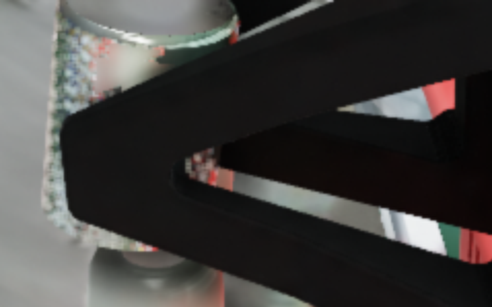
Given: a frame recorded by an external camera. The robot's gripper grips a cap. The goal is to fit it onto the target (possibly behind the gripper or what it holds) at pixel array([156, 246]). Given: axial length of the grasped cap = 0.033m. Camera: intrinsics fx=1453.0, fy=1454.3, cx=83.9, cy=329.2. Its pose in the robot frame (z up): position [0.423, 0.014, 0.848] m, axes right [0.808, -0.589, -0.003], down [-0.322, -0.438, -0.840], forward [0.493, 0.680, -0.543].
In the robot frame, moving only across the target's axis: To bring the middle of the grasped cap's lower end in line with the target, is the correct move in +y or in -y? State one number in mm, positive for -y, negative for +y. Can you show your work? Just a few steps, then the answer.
Move right ≈ 4.6 mm, along [0.78, -0.62, 0.00]
Move away from the camera ≈ -2.7 mm, along [0.62, 0.78, 0.00]
y: 4.6 × -0.62 + -2.7 × 0.78 = -5.0 mm
Answer: 5.0
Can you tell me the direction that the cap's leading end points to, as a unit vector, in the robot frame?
[-0.06, 0.06, -1.00]
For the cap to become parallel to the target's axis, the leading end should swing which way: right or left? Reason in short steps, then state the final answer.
Leading end at [126, 207]
30 mm back along its center line: [147, 17]
If it were straight, that would be at [129, 15]
The difference has a component of 18.1 px right
At about 7.21 px/mm, that's 18.1 / 7.21 = 2.5 mm
Its rear end leans asin(2.5 / 30) = 5° that way, so its leading end points left
Answer: Right
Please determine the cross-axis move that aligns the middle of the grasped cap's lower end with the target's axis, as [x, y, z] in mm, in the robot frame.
[1.9, -5.0, 0.0]
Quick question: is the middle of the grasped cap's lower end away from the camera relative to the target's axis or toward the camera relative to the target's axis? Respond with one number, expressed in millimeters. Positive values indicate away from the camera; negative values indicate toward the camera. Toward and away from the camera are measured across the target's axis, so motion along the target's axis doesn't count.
2.7
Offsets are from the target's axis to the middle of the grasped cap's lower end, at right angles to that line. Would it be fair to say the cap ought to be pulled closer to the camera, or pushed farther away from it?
pulled
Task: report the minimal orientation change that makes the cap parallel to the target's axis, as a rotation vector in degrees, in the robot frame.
[-4, -3, 0]
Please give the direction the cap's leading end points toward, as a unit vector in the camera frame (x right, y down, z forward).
[-0.08, 0.83, 0.56]
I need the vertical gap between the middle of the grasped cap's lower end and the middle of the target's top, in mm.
5.2 mm
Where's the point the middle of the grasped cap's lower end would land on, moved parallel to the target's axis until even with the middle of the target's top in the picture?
[126, 237]
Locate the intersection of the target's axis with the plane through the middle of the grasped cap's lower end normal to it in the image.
[156, 216]
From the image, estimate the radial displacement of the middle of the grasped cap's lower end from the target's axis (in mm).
5.3 mm
